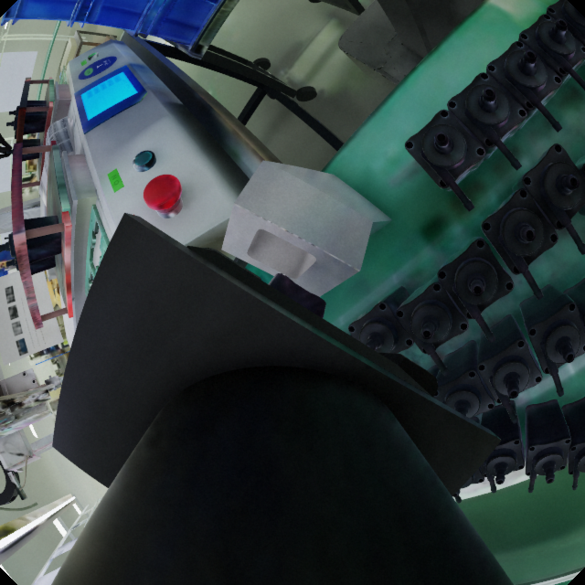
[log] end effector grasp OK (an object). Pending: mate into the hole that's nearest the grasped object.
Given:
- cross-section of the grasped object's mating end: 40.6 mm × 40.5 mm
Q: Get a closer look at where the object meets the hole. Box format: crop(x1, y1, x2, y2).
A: crop(170, 160, 380, 370)
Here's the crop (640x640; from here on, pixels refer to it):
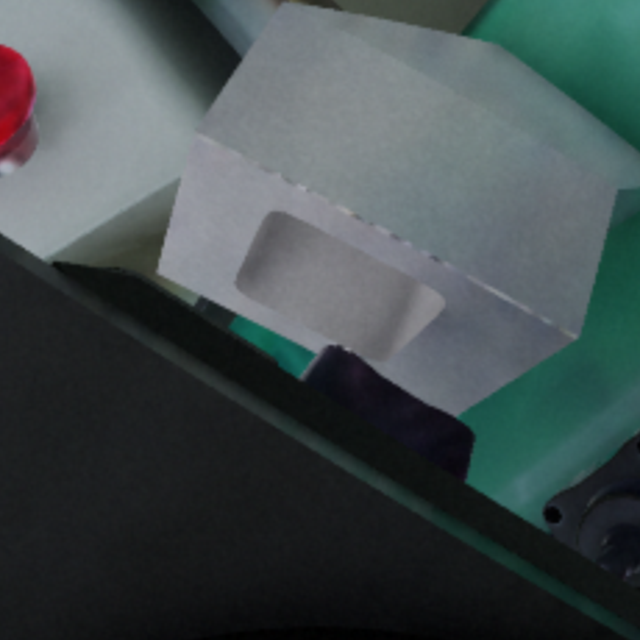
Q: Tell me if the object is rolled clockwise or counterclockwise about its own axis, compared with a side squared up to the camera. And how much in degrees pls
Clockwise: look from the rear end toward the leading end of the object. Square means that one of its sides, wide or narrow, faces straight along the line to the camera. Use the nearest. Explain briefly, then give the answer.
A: Across its leading end, its midline runs from [291, 392] to [439, 483]
Square to the camera, that would run from [287, 401] to [445, 475]
So it's rolled about 9° clockwise
Final answer: 9 degrees clockwise
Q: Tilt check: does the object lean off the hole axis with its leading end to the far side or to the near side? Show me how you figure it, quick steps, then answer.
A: If it were straight, the object would be seen about 69° from end-on
It's seen about 44° from end-on
Its rear end leans 69 - 44 = 25° to the near side, so its leading end points to the far side
Final answer: Far side
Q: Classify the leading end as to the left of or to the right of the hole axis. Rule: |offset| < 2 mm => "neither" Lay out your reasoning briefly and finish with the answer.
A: Leading end at [366, 438], hole at [332, 293]
Gap along the axis ≈ 29.9 mm
Pushed straight in, it lands at [410, 326]
Its miss has a component of 84.7 px right
Scale that way ≈ 4.32 px/mm
Offset = 84.7 / 4.32 = 19.6 mm
Final answer: Right
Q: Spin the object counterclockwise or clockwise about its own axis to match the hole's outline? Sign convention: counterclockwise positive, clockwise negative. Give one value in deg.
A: -1
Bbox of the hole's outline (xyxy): [230, 203, 454, 366]
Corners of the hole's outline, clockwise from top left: [270, 203], [454, 300], [382, 366], [230, 289]
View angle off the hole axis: 61 degrees
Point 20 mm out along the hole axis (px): [299, 365]
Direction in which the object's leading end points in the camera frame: [0.29, -0.60, 0.75]
